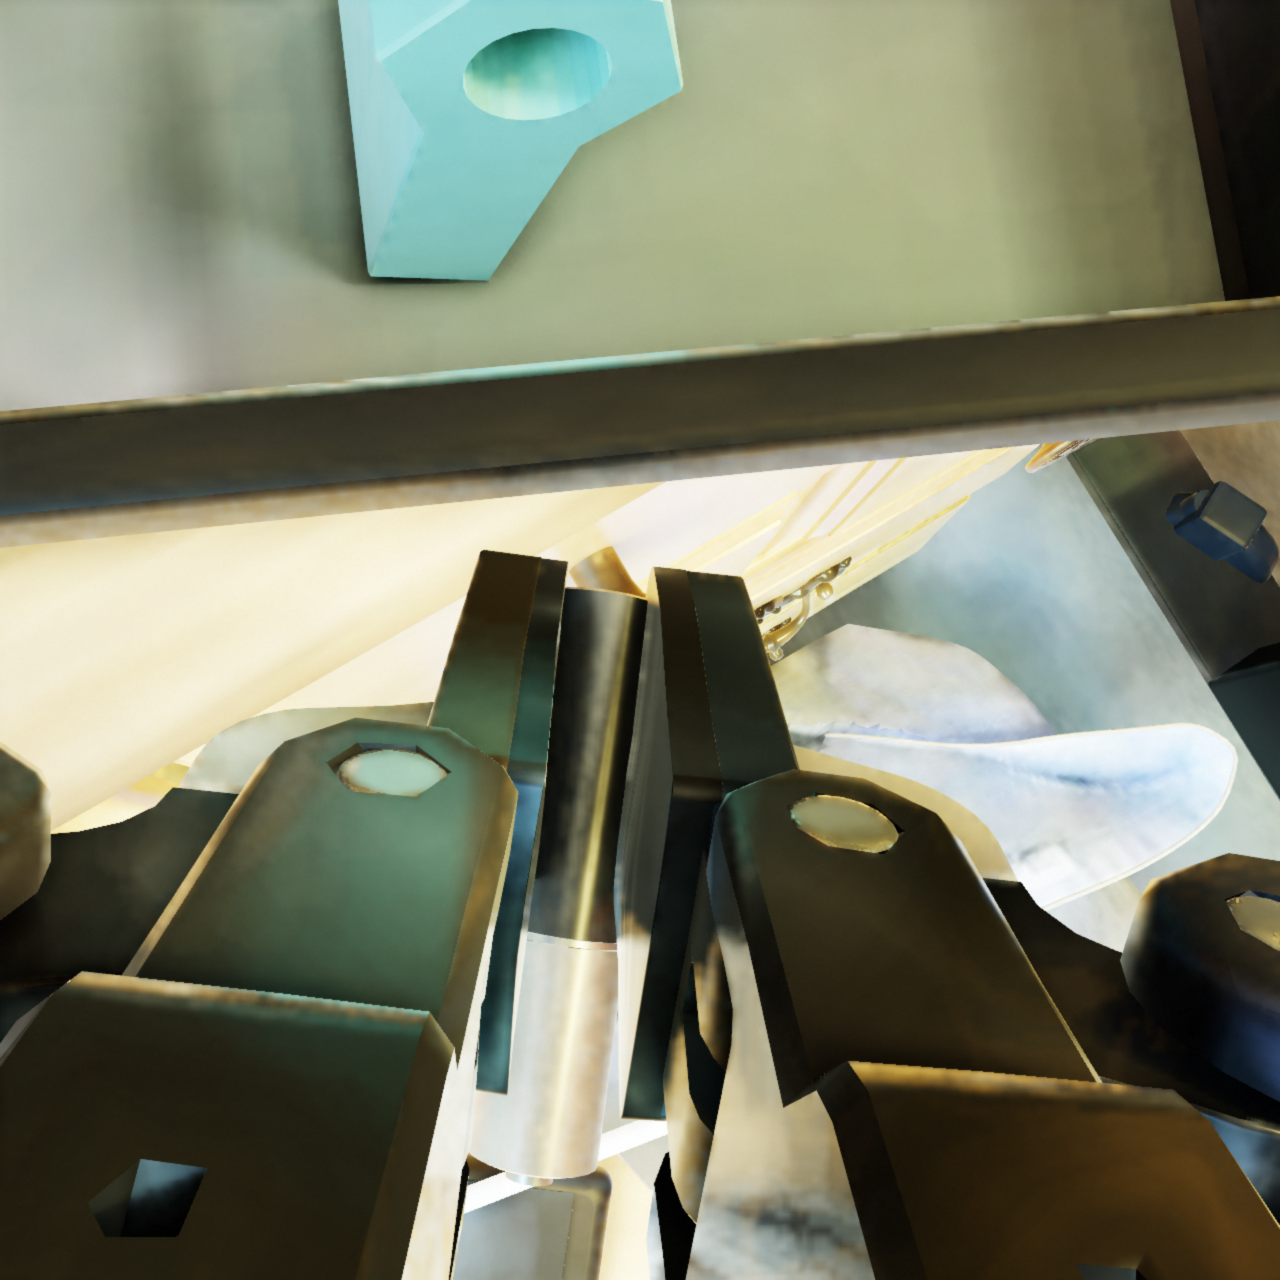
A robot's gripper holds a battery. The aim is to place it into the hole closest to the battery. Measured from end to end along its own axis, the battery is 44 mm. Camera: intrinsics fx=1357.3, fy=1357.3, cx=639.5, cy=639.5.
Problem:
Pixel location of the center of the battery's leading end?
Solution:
(607, 598)
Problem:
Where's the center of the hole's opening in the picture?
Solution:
(537, 76)
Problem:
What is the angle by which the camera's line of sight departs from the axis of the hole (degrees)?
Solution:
59°
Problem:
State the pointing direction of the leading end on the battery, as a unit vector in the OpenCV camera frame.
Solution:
[0.13, -0.98, 0.12]
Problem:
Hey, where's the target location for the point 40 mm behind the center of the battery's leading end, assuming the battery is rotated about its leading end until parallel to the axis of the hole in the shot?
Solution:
(676, 1124)
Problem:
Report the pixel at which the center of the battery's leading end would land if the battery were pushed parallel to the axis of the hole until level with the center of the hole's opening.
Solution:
(541, 102)
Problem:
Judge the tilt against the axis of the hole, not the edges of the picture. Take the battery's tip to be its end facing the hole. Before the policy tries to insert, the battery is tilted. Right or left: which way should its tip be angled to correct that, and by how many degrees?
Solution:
Left, 15 degrees
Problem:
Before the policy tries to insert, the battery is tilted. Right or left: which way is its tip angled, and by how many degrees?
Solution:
Right, 15 degrees
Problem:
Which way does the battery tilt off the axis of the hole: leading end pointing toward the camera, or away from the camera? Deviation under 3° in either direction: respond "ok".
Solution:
ok
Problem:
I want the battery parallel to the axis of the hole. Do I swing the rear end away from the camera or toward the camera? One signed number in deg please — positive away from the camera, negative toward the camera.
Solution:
-1
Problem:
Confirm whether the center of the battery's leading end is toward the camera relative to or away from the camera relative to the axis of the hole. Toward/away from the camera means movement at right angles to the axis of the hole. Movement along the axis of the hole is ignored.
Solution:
Away
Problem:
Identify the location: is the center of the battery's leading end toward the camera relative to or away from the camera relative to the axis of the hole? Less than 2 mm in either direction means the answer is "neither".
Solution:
Away
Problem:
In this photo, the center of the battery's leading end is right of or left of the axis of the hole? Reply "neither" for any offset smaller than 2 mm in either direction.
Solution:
neither
